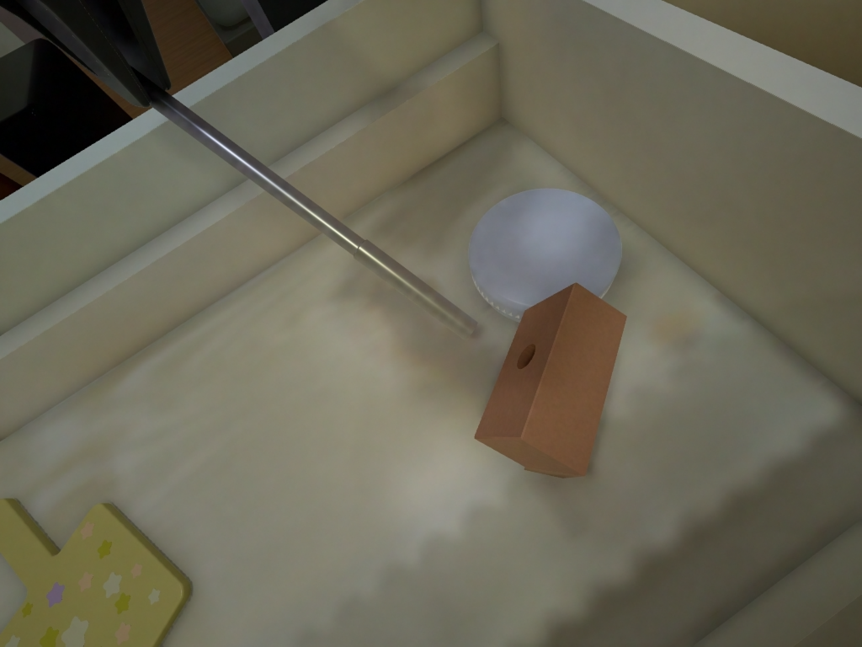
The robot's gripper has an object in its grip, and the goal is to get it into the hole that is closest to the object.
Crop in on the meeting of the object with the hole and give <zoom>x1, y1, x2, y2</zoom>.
<zoom>380, 250, 560, 430</zoom>
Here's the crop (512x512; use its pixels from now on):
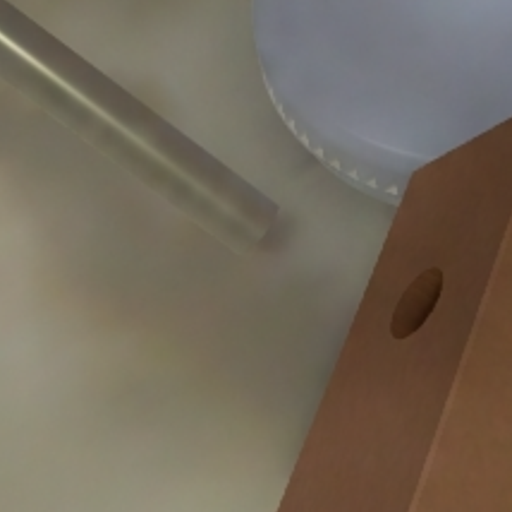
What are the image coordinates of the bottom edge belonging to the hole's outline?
(394, 338)
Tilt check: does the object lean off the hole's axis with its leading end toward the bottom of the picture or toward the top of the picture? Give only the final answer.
down
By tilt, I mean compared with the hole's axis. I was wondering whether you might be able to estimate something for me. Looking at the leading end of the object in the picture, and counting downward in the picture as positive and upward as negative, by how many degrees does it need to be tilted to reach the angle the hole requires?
-5°
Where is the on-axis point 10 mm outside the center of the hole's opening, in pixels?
(355, 265)
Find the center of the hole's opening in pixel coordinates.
(416, 303)
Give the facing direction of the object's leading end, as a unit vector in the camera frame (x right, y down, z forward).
[0.80, 0.59, 0.10]
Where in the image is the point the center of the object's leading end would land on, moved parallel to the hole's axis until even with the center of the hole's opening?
(410, 323)
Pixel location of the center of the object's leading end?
(259, 230)
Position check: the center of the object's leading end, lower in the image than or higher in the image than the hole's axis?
lower
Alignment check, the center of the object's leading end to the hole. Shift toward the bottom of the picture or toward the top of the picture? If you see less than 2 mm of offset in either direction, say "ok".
up
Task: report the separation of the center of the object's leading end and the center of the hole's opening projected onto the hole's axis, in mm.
24
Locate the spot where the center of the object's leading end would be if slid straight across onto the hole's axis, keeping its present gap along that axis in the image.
(266, 210)
